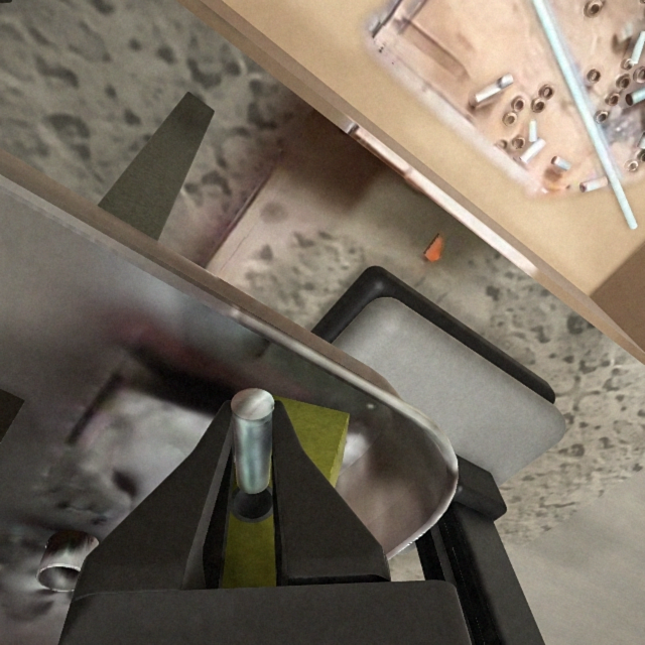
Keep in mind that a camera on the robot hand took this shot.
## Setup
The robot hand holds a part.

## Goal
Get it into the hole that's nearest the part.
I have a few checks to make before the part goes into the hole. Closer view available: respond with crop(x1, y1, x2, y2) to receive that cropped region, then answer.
crop(170, 370, 340, 540)
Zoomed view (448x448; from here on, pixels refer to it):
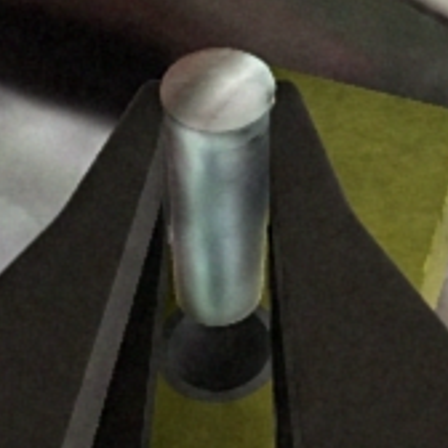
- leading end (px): (219, 290)
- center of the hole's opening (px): (219, 346)
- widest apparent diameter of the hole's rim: 104 px
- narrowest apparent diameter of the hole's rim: 86 px
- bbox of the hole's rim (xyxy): [167, 304, 271, 391]
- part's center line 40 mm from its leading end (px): (218, 91)
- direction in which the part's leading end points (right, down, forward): [-0.08, 0.79, 0.60]
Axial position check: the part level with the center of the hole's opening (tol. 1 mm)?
no
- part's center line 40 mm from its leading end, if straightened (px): (219, 75)
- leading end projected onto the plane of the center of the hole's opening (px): (218, 326)
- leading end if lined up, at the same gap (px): (219, 310)
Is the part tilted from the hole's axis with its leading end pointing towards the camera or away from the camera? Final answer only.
away
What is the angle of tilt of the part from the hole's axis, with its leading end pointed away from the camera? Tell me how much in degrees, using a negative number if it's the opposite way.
+4
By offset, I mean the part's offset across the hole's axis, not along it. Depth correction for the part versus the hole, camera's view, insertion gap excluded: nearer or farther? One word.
nearer
